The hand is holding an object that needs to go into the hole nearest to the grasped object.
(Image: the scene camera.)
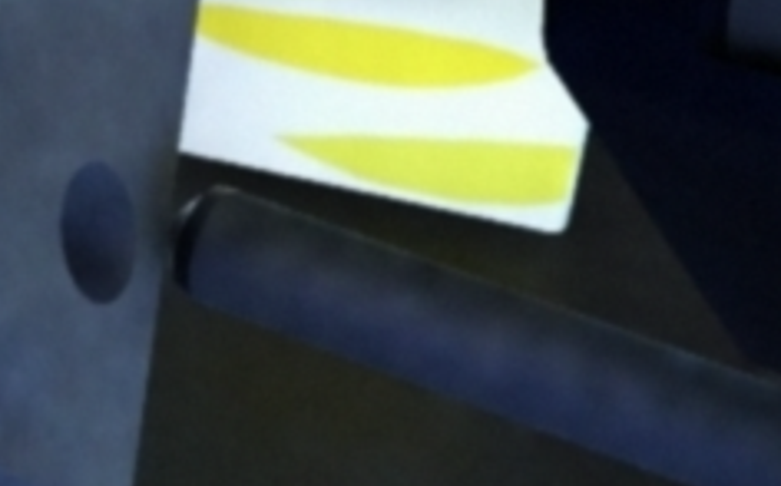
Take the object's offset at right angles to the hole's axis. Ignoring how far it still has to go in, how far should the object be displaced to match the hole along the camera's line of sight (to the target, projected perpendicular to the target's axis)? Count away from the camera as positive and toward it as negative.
-8.0 mm
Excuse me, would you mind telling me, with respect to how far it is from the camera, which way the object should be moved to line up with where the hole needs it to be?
Nearer the camera
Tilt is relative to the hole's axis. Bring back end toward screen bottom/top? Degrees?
Toward screen top, 22°
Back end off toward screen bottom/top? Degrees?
Toward screen bottom, 22°
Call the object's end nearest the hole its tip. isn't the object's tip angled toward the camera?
yes
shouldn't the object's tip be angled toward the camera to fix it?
no
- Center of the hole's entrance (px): (99, 232)
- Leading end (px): (174, 230)
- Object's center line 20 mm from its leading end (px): (420, 320)
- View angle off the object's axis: 66°
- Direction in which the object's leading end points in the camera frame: [-0.86, -0.32, 0.40]
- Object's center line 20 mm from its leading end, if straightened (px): (421, 212)
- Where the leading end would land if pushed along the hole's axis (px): (157, 231)
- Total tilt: 23°
